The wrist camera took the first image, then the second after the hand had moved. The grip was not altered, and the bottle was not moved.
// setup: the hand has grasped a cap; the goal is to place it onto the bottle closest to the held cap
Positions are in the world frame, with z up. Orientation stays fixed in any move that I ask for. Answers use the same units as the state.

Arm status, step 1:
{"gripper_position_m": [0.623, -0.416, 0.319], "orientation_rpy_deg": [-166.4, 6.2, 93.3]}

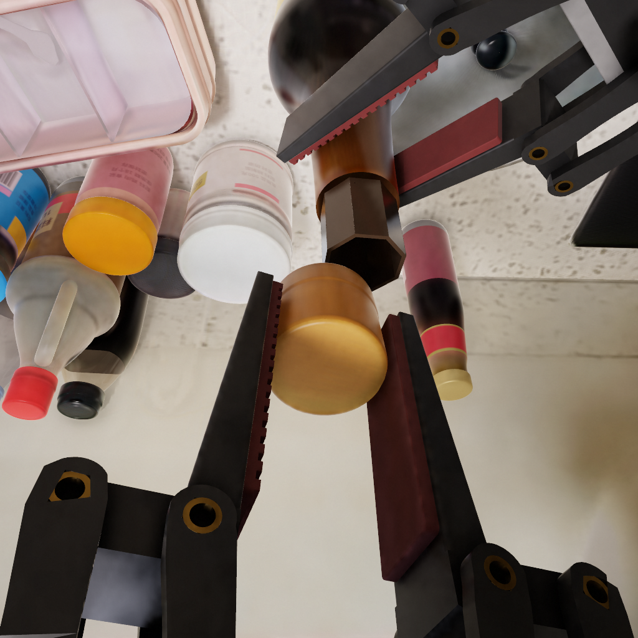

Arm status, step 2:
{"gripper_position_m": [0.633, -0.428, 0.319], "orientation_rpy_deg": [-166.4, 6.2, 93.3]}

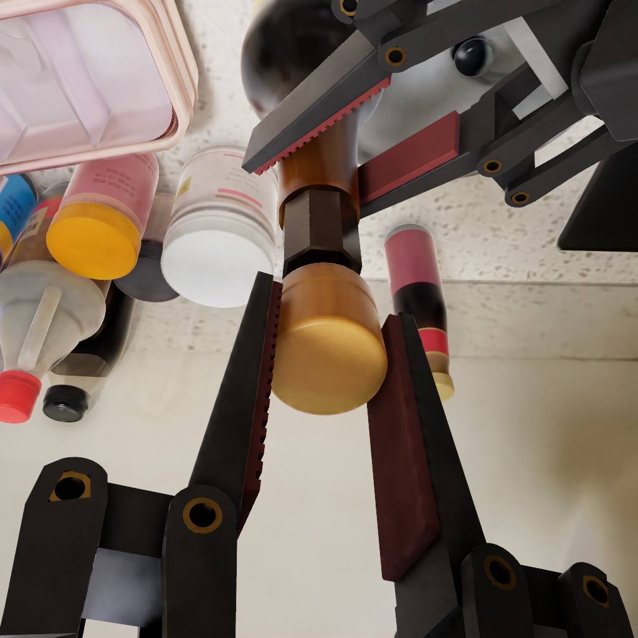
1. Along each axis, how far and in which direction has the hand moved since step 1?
[0.010, -0.012, 0.000]
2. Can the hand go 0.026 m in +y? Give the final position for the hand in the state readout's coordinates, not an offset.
[0.633, -0.402, 0.319]
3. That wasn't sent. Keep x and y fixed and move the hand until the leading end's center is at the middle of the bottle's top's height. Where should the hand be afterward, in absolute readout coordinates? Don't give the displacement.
[0.633, -0.428, 0.303]
